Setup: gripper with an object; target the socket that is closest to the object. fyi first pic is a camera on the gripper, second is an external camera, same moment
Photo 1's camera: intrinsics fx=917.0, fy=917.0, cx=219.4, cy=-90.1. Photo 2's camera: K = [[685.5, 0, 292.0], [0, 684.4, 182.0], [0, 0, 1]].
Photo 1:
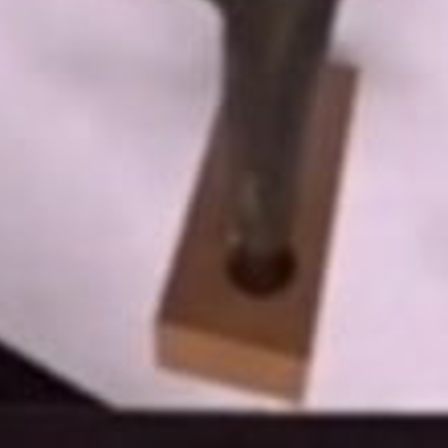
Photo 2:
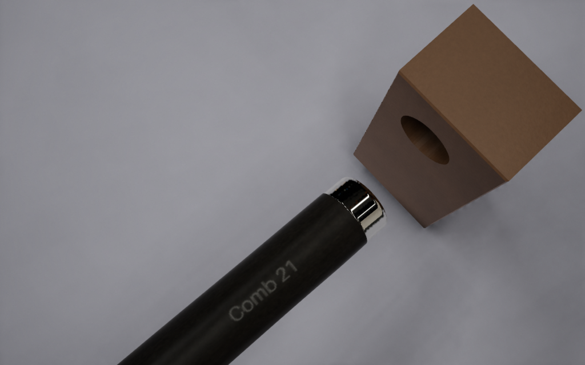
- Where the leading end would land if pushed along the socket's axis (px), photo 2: (430, 140)
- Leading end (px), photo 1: (256, 223)
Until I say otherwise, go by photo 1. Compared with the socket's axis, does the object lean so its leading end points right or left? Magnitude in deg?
1° left
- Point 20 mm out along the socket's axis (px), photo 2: (376, 184)
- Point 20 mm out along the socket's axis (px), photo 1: (263, 225)
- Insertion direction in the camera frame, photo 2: [0.73, -0.66, 0.16]
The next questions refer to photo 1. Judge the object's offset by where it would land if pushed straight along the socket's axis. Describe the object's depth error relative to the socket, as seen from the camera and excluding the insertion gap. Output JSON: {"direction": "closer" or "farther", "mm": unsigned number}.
{"direction": "closer", "mm": 3}
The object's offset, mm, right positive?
-2 mm
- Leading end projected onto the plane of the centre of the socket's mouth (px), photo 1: (253, 271)
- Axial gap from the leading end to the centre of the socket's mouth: 0.026 m
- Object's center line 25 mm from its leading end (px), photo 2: (303, 254)
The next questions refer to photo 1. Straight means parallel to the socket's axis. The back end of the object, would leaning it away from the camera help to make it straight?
Yes
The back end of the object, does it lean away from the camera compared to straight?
No
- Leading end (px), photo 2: (367, 199)
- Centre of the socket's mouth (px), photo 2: (424, 140)
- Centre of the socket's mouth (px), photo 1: (260, 262)
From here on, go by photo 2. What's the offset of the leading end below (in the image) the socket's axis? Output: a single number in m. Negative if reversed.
0.001
